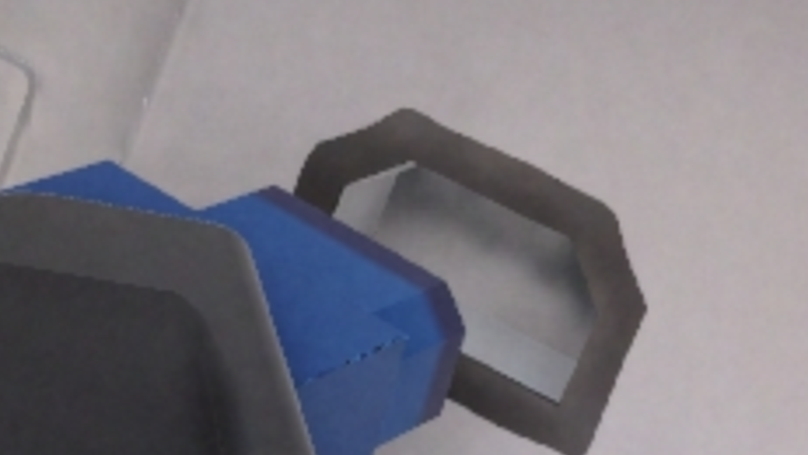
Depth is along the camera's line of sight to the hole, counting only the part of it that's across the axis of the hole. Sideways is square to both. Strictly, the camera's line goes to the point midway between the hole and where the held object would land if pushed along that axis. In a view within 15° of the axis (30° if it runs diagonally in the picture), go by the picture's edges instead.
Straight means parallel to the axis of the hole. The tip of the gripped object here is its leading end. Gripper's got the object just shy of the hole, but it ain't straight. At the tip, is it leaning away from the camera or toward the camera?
Toward

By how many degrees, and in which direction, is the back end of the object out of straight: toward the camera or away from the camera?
18.9°, away from the camera

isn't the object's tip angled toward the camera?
yes

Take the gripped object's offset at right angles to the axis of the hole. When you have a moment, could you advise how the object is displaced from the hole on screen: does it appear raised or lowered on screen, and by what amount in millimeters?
Raised, 1.6 mm

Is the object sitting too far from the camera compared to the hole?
Yes

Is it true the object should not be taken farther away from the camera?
Yes

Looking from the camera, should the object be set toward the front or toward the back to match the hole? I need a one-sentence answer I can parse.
It should be set toward the front.
